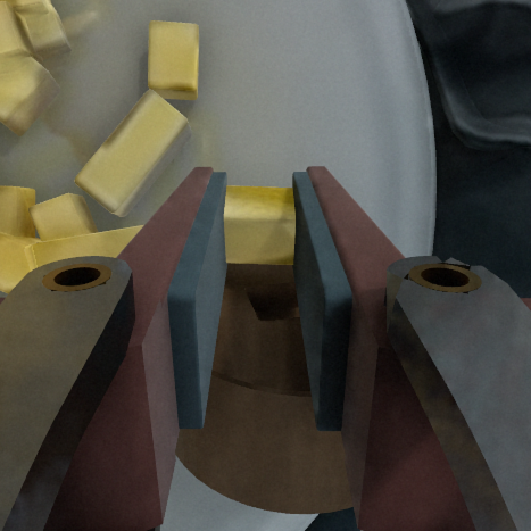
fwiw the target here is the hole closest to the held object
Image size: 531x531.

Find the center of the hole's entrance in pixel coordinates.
(297,298)

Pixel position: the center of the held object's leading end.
(254,247)

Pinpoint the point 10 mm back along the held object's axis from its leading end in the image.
(256,208)

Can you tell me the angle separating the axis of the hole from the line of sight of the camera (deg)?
59.7

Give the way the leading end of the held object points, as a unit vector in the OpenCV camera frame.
[-0.03, 0.77, 0.64]

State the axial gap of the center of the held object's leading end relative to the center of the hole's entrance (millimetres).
10

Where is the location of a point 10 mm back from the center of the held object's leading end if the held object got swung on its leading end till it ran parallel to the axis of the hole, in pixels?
(256,204)

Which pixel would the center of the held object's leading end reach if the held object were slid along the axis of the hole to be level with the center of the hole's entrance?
(253,285)

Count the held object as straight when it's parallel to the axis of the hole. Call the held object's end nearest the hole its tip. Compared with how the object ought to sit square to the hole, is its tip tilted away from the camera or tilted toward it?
Away from the camera

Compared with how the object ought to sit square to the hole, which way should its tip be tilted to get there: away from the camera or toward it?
Toward it

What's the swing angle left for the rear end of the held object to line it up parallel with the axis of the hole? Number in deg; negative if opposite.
1.2

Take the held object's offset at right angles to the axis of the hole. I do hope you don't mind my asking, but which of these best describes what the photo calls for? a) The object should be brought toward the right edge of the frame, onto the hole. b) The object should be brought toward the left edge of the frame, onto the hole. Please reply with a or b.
a

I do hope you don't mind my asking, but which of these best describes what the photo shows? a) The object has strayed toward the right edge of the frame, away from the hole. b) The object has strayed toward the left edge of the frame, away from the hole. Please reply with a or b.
b

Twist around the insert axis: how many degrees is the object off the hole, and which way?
14.7°, clockwise

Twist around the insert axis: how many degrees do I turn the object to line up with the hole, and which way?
14.7°, counterclockwise

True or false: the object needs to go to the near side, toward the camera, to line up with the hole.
True

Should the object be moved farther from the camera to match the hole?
No
